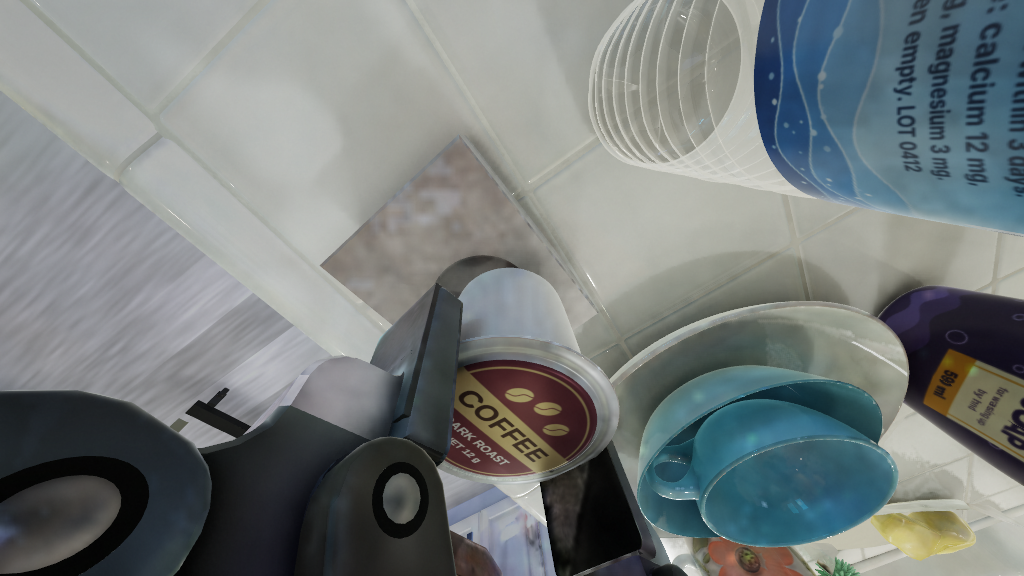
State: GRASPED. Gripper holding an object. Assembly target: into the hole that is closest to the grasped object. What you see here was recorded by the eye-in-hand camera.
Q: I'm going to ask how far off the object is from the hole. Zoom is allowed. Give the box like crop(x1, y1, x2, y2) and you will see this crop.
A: crop(310, 190, 610, 490)
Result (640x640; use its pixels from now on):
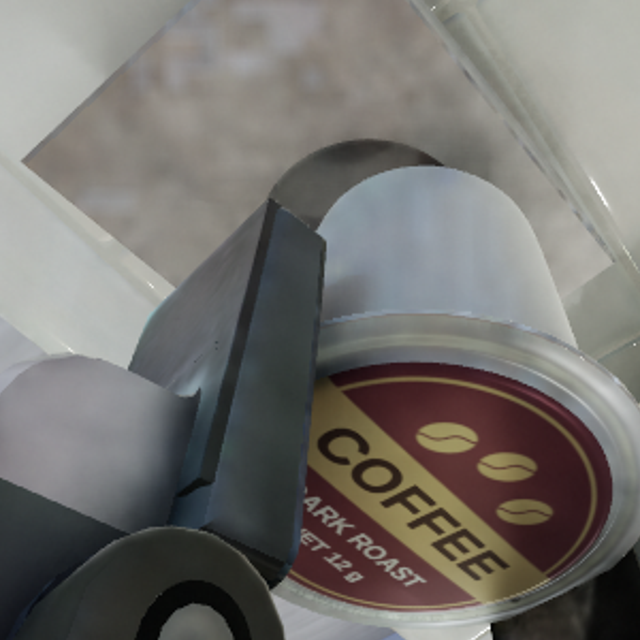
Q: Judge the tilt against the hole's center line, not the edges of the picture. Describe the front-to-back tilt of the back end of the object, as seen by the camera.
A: Leaning away from the camera
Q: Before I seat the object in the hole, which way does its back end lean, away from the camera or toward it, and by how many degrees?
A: Away from the camera, by 3 degrees.
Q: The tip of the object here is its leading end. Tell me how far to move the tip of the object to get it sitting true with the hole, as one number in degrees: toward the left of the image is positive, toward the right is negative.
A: 5°
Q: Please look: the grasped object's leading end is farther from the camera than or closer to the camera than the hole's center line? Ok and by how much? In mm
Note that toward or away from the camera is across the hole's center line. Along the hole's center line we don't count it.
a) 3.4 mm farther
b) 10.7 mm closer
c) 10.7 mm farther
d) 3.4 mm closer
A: d
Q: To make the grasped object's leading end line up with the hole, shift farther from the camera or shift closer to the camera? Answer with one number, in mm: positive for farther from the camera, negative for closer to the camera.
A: 3.4
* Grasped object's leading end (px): (425, 262)
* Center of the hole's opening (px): (370, 242)
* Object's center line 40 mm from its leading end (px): (421, 460)
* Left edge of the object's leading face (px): (315, 264)
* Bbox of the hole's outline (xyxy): [257, 139, 478, 331]
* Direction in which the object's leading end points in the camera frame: [0.00, -0.49, 0.87]
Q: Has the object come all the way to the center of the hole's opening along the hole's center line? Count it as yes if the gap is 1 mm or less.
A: No
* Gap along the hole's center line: 14.1 mm
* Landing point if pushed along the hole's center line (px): (419, 223)
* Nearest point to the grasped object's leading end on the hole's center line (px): (369, 283)
